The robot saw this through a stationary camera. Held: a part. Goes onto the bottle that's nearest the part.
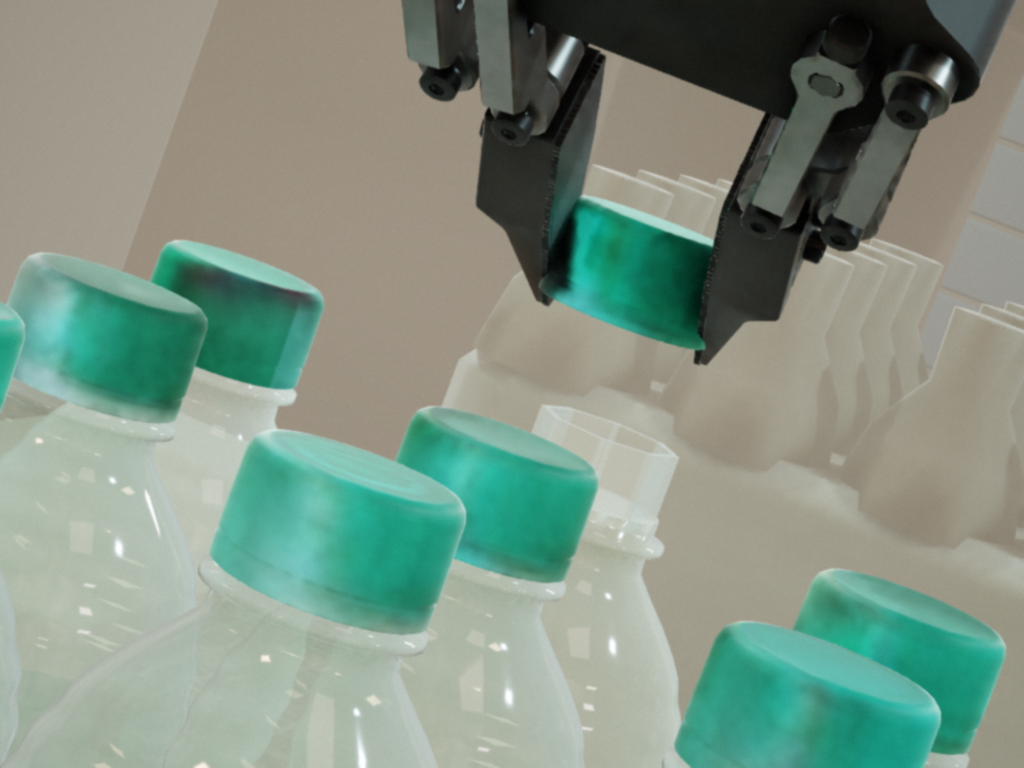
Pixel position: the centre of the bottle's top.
[610, 430]
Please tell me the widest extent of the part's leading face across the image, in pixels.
179
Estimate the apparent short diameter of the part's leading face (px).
18
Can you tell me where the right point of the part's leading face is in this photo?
[705, 350]
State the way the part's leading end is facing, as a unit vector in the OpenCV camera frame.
[-0.34, 0.93, 0.13]
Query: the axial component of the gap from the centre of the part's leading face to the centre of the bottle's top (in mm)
19.1
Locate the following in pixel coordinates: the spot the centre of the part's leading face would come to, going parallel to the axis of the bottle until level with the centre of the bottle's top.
[582, 422]
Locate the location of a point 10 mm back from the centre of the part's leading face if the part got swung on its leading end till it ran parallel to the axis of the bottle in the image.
[642, 264]
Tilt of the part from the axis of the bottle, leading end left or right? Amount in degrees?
0°
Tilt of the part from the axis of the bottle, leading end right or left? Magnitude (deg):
0°
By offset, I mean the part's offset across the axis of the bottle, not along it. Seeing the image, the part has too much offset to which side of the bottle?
The left
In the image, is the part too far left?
Yes
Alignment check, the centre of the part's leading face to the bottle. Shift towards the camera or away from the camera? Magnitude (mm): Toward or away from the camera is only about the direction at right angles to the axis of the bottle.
2.3 mm away
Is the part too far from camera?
No
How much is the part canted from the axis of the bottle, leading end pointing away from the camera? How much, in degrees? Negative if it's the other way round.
0
